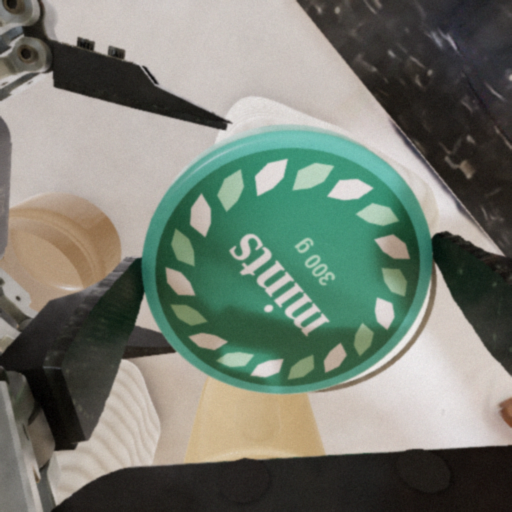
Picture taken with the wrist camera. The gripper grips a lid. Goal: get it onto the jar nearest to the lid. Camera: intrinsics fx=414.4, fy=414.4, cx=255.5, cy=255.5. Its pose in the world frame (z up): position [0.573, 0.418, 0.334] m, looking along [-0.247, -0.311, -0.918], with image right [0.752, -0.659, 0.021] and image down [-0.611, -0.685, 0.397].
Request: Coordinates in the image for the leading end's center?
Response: (284, 264)
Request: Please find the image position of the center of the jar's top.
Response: (318, 300)
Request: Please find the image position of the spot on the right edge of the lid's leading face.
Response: (418, 229)
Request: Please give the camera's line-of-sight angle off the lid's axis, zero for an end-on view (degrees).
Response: 25°
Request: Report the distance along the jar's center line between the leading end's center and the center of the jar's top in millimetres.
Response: 7.8 mm
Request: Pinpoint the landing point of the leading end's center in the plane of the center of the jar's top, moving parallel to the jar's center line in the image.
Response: (282, 255)
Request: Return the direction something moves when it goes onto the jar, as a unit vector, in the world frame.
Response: [0.00, 0.00, -1.00]
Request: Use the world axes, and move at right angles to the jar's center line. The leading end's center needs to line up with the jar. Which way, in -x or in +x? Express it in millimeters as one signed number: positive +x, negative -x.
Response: -1.7
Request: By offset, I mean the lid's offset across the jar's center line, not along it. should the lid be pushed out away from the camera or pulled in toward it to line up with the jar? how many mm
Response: pushed out away from the camera, 20.9 mm
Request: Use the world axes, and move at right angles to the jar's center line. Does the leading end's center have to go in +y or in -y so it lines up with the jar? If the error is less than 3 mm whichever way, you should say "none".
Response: -y
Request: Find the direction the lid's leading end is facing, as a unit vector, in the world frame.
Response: [0.00, 0.00, -1.00]
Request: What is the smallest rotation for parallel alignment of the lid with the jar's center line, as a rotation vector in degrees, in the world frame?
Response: [0, 0, 0]
